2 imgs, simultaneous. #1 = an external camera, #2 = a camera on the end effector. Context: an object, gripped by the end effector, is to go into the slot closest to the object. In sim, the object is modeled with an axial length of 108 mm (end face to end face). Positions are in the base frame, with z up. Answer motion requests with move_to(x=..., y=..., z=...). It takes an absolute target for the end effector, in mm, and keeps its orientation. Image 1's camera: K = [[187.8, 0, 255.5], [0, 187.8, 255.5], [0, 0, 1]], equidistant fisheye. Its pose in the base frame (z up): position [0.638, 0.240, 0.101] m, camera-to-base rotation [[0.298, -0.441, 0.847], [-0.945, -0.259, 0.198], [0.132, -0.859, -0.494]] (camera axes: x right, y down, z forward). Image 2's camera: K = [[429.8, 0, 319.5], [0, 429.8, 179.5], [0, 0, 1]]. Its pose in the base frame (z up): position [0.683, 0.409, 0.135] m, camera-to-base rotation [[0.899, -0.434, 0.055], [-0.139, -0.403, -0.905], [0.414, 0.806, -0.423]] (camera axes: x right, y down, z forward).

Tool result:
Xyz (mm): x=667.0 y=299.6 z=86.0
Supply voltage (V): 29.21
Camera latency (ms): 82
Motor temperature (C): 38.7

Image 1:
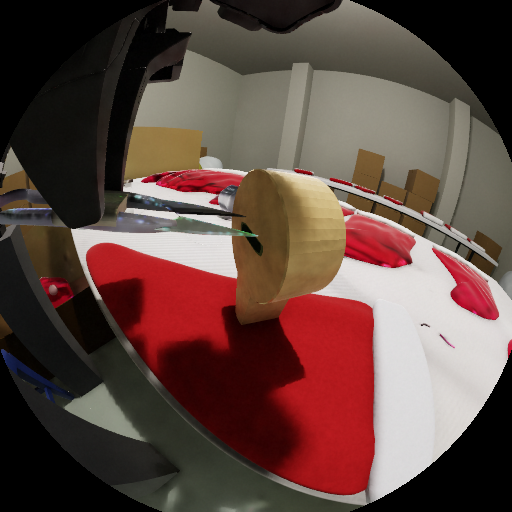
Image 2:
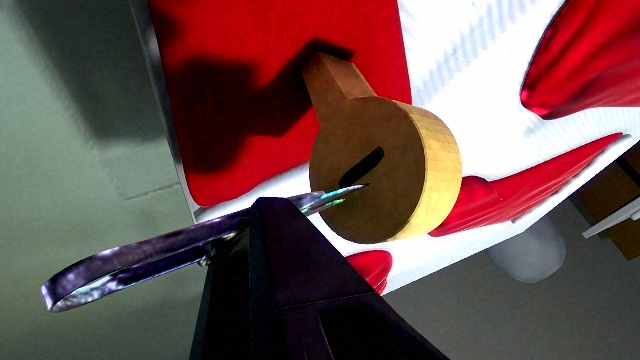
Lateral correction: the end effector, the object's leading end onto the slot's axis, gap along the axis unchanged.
move_to(x=670.4, y=302.5, z=79.3)
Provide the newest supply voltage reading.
29.21 V
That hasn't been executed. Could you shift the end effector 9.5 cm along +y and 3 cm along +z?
move_to(x=667.0, y=394.6, z=116.0)
